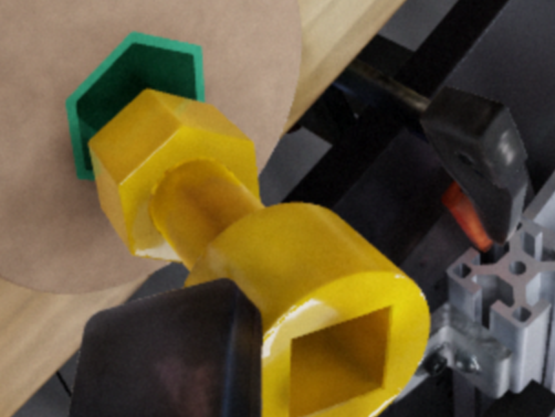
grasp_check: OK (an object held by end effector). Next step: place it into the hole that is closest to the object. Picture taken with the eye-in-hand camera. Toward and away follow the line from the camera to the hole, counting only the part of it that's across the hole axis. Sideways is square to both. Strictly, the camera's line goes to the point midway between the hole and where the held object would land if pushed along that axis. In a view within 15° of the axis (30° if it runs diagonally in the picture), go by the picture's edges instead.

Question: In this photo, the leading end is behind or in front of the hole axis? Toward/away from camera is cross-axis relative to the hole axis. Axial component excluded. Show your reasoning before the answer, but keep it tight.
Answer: Leading end at [156, 156], hole at [140, 112]
Gap along the axis ≈ 6.7 mm
Pushed straight in, it lands at [136, 140]
Its miss has a component of 15.1 px away from the viewer
Scale that way ≈ 3.77 px/mm
Offset = 15.1 / 3.77 = 4.0 mm
Final answer: Behind

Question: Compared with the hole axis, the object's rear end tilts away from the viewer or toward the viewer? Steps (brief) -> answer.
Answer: If it were straight, the object would be seen about 46° from end-on
It's seen about 33° from end-on
Its rear end leans 46 - 33 = 13° toward the viewer, so its leading end points away from the viewer
Final answer: Toward

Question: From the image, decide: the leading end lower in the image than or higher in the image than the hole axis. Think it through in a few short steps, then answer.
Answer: Leading end at [156, 156], hole at [140, 112]
Gap along the axis ≈ 6.7 mm
Pushed straight in, it lands at [136, 140]
Its miss has a component of 24.3 px toward the bottom of the picture
Scale that way ≈ 5.21 px/mm
Offset = 24.3 / 5.21 = 4.7 mm
Final answer: Lower
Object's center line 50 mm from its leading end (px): [280, 302]
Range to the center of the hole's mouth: 16.8 cm
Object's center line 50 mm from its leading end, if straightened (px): [344, 301]
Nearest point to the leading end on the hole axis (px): [160, 127]
